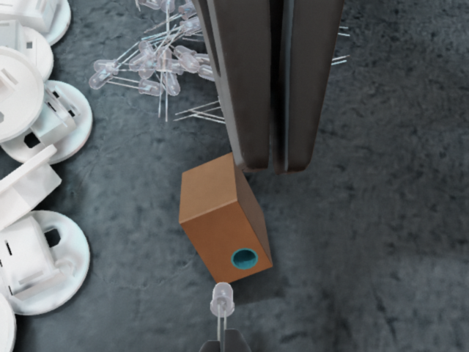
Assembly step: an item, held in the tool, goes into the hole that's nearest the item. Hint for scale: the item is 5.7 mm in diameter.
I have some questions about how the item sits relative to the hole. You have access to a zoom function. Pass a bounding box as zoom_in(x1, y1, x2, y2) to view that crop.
zoom_in(100, 162, 290, 352)
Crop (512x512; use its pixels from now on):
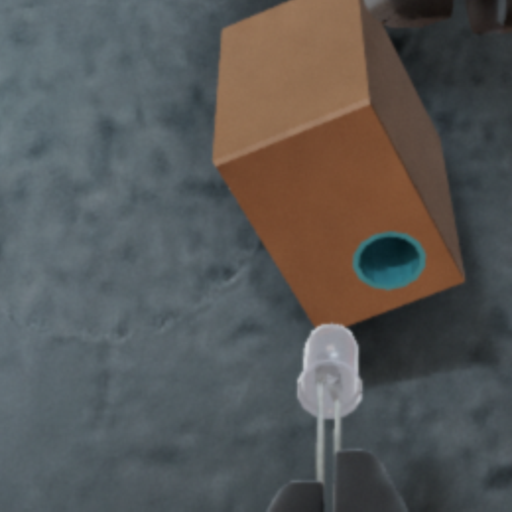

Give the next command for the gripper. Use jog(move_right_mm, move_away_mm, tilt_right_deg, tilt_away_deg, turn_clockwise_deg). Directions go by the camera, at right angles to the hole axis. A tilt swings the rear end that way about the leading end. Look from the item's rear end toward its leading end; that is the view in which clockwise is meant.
jog(6.2, 3.7, 3, 8, 0)
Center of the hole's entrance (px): [389, 261]
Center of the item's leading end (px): [332, 335]
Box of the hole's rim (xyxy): [359, 236, 419, 284]
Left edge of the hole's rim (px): [358, 263]
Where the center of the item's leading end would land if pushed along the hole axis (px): [327, 237]
